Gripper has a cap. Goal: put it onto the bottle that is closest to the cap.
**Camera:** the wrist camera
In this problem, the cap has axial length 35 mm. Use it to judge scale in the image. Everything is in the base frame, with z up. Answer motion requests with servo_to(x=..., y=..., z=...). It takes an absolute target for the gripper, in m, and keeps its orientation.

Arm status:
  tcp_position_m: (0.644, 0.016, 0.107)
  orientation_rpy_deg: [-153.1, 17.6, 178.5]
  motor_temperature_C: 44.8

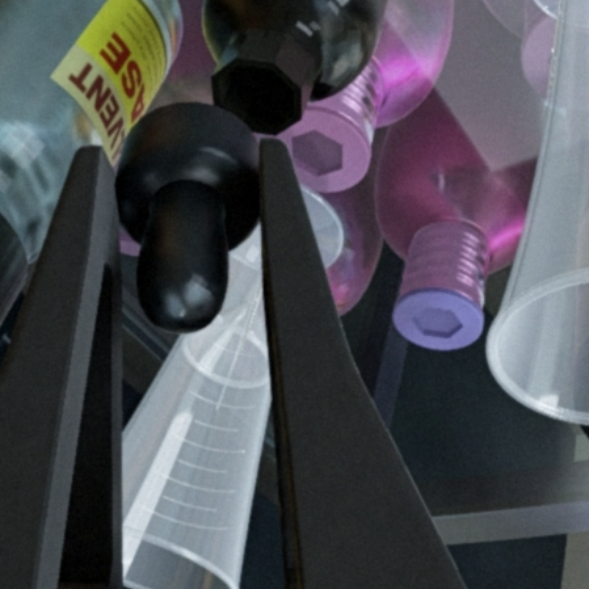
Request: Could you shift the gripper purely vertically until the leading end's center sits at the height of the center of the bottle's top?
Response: servo_to(x=0.644, y=0.016, z=0.087)
